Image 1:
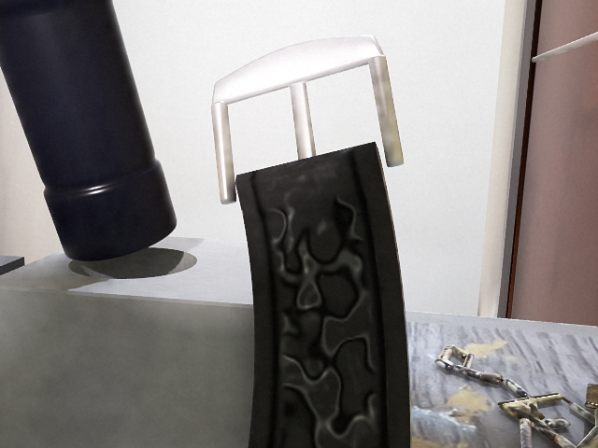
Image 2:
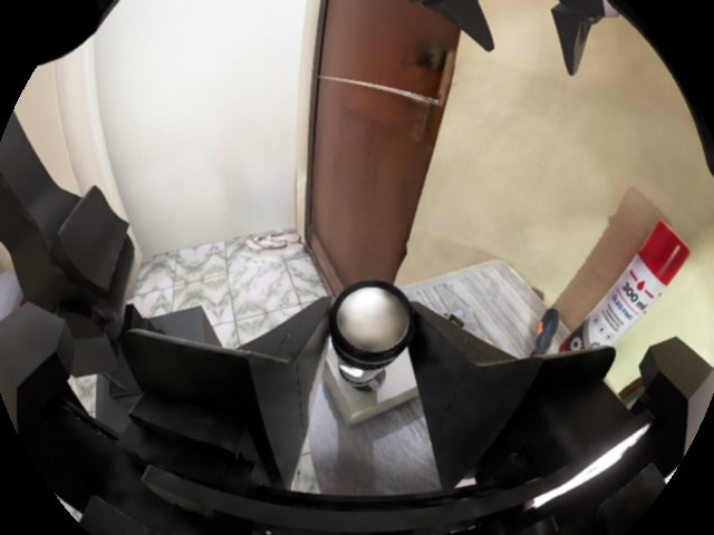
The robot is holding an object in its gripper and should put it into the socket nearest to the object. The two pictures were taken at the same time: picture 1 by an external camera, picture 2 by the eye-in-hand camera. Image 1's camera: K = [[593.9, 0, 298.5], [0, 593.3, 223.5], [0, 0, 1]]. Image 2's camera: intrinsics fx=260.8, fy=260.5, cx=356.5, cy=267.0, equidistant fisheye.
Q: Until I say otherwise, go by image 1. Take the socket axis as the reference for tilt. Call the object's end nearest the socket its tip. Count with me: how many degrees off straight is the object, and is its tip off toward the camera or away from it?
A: 7.2 degrees, away from the camera.
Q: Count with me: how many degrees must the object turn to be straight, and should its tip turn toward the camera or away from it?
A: 7.2 degrees, toward the camera.
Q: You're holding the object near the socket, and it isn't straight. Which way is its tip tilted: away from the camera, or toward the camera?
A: away
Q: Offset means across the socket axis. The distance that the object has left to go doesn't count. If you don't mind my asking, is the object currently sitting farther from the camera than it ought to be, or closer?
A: farther
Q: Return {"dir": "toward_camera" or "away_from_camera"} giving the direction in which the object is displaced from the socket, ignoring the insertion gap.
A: {"dir": "away_from_camera"}
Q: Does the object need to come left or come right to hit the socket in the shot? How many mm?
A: Right, 3 mm
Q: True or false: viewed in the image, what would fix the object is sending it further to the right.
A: True
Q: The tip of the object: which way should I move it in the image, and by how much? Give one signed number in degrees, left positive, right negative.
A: 14.4°
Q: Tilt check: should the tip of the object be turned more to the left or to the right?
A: left
